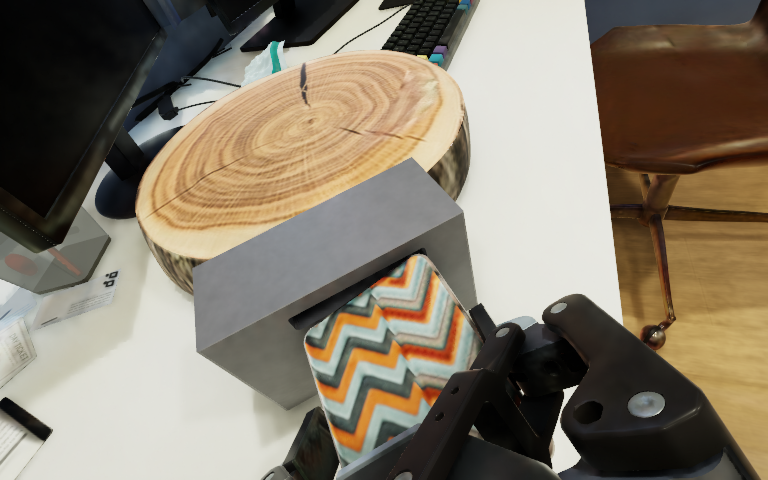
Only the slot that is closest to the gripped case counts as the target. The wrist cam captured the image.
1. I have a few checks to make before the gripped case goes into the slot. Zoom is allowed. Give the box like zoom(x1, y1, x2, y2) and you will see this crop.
zoom(220, 200, 500, 480)
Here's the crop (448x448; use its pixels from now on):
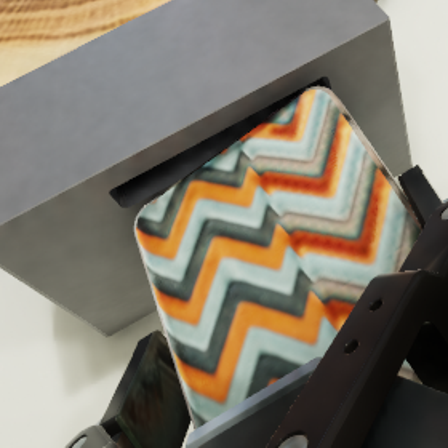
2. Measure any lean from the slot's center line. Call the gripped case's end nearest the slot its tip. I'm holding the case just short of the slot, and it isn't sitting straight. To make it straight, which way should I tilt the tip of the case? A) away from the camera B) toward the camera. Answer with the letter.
A
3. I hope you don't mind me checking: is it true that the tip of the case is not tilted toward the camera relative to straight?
No
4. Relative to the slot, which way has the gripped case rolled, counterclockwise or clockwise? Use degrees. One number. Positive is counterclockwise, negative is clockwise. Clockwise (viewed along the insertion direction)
14
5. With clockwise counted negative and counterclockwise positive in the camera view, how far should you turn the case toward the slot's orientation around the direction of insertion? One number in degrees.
-14°
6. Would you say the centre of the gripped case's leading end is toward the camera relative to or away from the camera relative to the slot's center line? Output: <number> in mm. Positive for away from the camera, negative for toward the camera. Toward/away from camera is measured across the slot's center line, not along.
3
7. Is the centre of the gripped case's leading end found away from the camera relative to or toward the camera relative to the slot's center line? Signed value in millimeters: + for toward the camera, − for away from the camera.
-3
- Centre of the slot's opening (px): (225, 142)
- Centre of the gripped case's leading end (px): (230, 153)
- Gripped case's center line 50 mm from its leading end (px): (294, 287)
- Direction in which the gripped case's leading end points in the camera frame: [-0.40, -0.66, 0.64]
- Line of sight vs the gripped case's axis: 57°
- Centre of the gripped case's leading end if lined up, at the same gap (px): (228, 149)
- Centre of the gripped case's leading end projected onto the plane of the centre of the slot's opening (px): (227, 147)
